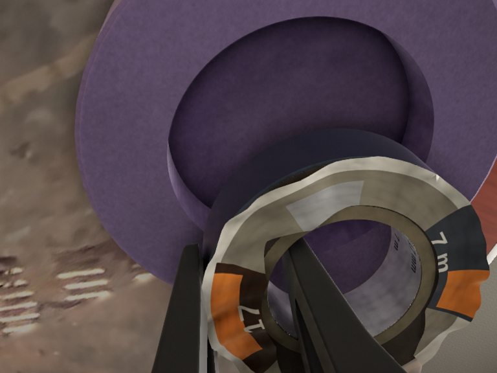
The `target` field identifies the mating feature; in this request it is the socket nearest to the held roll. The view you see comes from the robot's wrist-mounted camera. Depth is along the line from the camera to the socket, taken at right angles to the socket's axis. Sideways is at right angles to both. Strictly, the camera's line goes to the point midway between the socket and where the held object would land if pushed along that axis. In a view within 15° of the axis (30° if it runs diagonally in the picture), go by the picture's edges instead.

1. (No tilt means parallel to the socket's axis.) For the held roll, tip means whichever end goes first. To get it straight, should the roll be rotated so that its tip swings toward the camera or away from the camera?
Toward the camera
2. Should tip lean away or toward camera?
toward
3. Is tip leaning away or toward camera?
away
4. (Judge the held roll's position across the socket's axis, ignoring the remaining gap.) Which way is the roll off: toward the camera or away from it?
Away from the camera, 22.7 mm.
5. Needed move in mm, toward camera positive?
22.7 mm
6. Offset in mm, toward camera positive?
-22.7 mm
